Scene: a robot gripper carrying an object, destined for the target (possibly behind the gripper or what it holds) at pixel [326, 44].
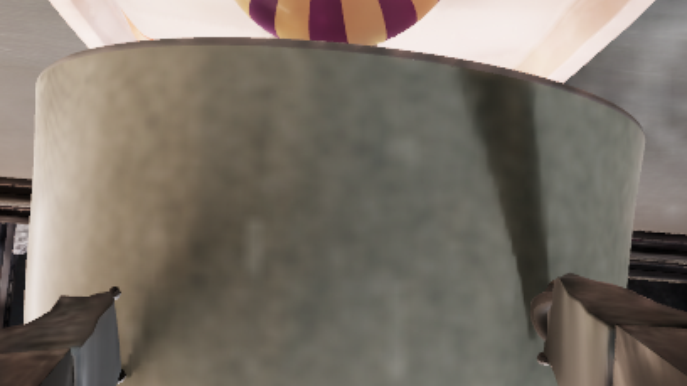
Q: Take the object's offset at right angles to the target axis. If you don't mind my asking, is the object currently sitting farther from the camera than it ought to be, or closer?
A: closer
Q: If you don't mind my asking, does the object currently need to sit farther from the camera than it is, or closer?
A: farther
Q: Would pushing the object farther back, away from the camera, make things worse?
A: No
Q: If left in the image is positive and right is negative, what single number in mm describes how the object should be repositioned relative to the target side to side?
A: +3.5 mm
